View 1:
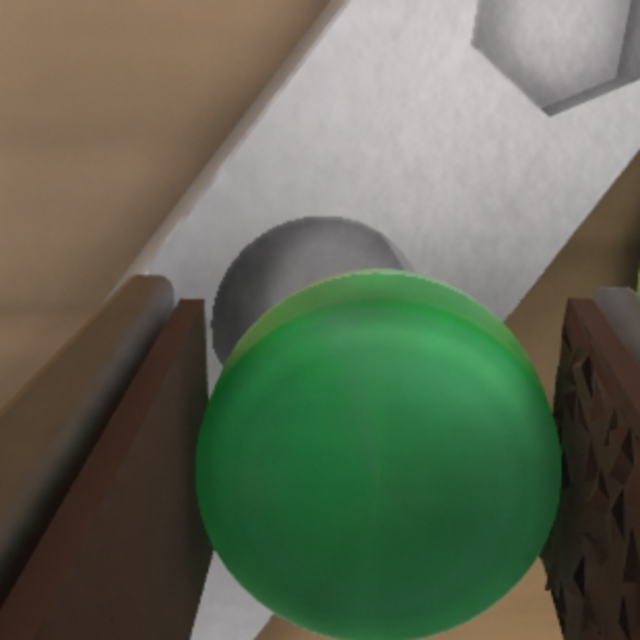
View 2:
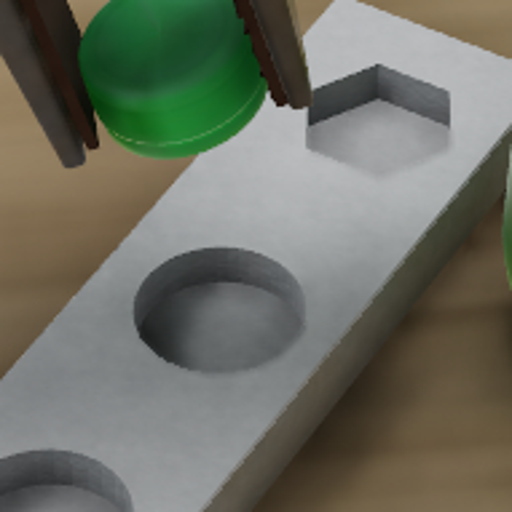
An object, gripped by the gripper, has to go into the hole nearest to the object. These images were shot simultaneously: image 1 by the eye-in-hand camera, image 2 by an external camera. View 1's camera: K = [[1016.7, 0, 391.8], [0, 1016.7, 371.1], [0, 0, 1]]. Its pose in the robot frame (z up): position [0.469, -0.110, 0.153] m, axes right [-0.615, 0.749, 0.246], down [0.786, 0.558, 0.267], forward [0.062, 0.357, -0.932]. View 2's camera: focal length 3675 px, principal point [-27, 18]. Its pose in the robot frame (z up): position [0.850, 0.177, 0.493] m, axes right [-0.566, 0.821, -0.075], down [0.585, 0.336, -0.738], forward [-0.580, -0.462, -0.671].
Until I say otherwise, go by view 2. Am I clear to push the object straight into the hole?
No. Tilt the object's back end 14° right, pivoting on its leading end. Move the object 4.2 mm right and 2.2 mm closer to the camera. Then push it straight in.
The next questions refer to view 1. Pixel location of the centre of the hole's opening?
[321, 325]
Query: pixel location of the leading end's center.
[379, 423]
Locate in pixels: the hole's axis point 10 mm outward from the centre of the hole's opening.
[335, 342]
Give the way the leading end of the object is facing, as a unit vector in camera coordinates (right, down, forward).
[-0.01, -0.28, 0.96]
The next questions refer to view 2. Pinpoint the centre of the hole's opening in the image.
[219, 309]
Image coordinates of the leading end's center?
[185, 94]
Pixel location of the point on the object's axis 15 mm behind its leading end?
[160, 34]
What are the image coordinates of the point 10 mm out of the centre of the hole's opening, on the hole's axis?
[217, 270]
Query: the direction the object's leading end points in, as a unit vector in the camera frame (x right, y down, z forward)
[0.31, 0.69, 0.66]
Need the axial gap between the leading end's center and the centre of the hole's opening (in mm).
50.7 mm
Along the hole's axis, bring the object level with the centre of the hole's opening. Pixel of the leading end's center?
[195, 300]
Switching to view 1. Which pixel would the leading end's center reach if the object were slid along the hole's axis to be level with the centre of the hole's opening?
[293, 308]
